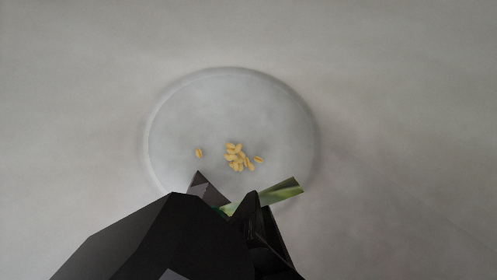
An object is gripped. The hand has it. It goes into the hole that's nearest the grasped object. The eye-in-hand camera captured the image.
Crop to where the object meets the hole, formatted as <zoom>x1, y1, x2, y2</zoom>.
<zoom>180, 170, 280, 270</zoom>
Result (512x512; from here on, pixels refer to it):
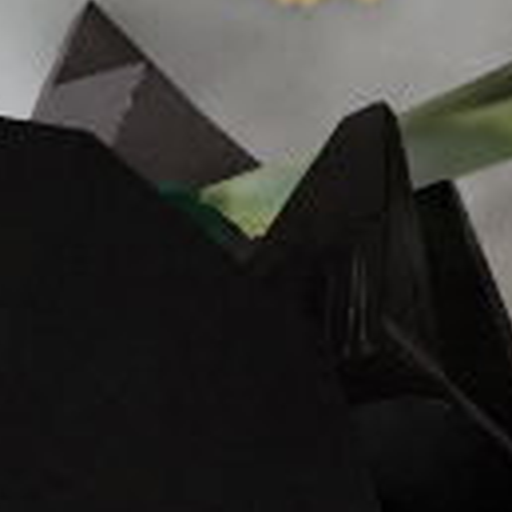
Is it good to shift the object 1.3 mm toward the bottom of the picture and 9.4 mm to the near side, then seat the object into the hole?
No. Tilt the object's back end 9.8° toward the bottom of the picture and 3.1° to the near side, pivoting on its leading end. Then make that move, and slide it straight in.
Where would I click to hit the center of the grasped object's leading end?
(225, 210)
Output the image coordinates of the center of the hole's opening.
(191, 221)
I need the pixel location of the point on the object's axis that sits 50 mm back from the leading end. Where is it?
(416, 136)
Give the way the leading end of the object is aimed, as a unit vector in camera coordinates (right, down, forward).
[-0.83, 0.45, 0.32]
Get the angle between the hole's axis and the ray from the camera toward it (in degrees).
46.7°
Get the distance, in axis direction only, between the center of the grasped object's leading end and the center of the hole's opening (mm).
1.4 mm
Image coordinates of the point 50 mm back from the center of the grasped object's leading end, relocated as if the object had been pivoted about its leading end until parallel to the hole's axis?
(420, 182)
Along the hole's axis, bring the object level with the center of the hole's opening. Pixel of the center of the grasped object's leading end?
(220, 210)
